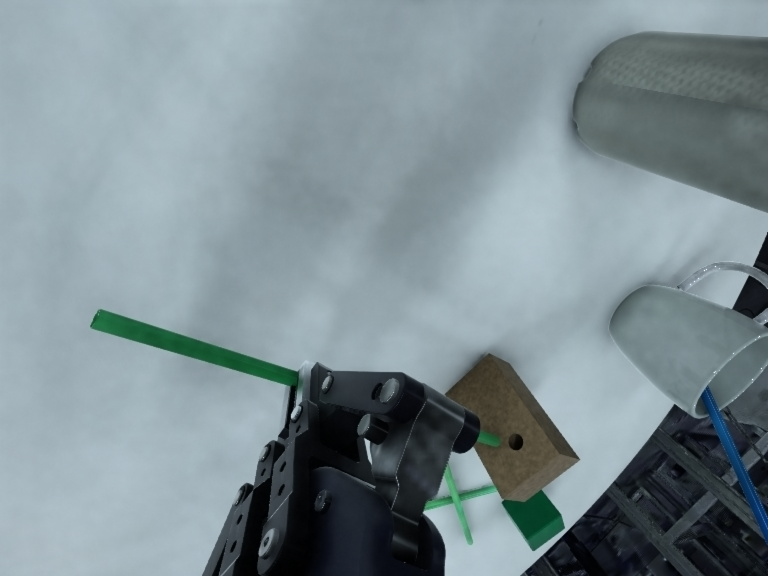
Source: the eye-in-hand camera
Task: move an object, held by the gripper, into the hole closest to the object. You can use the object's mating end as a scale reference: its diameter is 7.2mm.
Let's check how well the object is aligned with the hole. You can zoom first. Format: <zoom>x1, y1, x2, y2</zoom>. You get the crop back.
<zoom>460, 370, 560, 470</zoom>
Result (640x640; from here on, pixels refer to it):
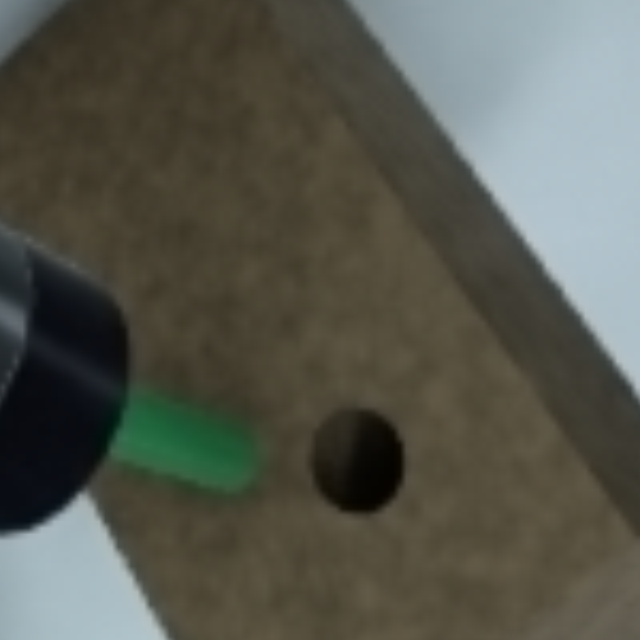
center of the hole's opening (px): (356, 460)
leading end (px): (229, 455)
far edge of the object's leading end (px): (201, 447)
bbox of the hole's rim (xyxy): [309, 405, 405, 515]
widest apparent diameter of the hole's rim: 110 px
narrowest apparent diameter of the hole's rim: 94 px
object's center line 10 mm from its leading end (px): (179, 440)
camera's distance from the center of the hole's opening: 33.1 cm
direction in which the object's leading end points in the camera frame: [0.70, 0.38, 0.60]
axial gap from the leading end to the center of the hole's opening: 9.9 mm
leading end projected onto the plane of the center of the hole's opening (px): (276, 468)
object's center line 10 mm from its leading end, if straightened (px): (179, 442)

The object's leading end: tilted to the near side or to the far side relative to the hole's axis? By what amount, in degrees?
1° to the near side

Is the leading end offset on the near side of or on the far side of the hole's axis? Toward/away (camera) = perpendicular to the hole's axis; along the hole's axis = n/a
far side
